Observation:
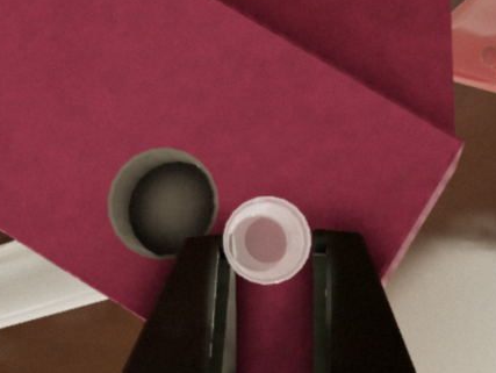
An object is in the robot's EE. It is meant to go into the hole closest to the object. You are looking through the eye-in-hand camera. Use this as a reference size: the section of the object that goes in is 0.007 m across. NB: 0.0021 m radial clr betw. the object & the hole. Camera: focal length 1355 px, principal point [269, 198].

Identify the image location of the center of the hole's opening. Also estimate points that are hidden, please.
[162, 203]

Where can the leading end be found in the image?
[258, 243]

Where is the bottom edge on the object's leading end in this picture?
[258, 273]

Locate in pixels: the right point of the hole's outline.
[214, 203]

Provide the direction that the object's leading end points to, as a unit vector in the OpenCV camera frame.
[-0.07, 0.06, 1.00]

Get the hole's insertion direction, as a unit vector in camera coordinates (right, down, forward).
[0.10, 0.09, 0.99]

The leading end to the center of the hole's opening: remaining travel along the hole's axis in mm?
Can't tell exactly when looking along the axis: roughly 0 to 7 mm. A look from the side would settle it.

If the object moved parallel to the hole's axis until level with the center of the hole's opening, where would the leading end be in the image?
[260, 244]

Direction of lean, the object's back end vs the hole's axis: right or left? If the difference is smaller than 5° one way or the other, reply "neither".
Right

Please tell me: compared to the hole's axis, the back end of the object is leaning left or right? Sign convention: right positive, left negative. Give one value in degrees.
10

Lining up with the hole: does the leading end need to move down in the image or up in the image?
Up

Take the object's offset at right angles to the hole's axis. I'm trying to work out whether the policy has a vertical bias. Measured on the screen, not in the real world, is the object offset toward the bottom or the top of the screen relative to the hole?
Bottom

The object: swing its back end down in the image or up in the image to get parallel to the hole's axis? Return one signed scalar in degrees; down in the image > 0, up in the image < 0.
-2

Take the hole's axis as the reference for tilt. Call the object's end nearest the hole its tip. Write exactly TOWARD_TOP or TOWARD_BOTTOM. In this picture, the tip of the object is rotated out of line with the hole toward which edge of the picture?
TOWARD_TOP

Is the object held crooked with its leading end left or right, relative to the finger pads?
Left

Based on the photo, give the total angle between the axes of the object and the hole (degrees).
10

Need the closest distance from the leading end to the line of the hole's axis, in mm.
11
